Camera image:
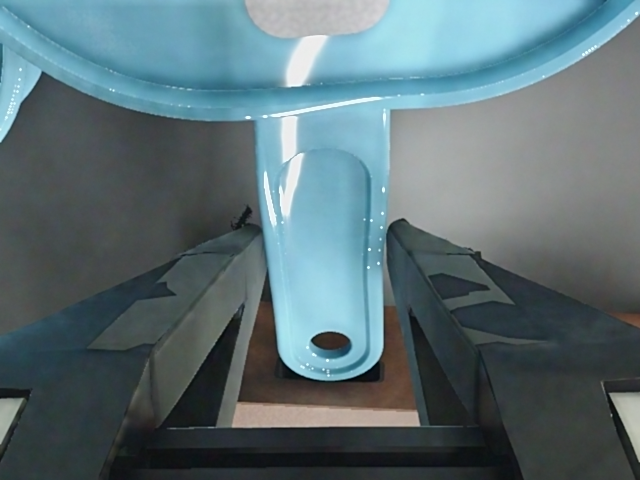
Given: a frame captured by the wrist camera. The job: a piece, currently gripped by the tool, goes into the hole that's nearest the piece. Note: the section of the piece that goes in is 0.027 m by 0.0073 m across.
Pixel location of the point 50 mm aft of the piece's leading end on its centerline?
[328, 237]
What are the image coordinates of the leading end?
[330, 371]
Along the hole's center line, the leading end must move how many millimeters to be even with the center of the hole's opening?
3.5 mm
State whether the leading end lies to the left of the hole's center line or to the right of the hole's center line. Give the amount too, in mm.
Right, 0.2 mm
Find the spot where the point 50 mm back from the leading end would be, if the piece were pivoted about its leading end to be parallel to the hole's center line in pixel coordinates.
[325, 217]
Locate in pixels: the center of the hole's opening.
[329, 370]
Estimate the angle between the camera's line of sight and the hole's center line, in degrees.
44°
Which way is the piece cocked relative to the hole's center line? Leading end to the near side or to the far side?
Far side
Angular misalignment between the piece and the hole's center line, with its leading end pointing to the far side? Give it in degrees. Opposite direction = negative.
+8
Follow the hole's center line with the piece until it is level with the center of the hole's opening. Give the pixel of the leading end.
[330, 381]
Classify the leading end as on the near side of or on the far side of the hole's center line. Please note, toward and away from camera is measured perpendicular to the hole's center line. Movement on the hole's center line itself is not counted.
Near side
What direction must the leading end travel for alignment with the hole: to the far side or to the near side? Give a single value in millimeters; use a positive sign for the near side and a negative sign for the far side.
-4.0
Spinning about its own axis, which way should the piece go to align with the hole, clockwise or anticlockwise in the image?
It should go clockwise.
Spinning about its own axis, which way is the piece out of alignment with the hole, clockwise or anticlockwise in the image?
It's out anticlockwise.
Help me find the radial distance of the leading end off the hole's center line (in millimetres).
4.0 mm
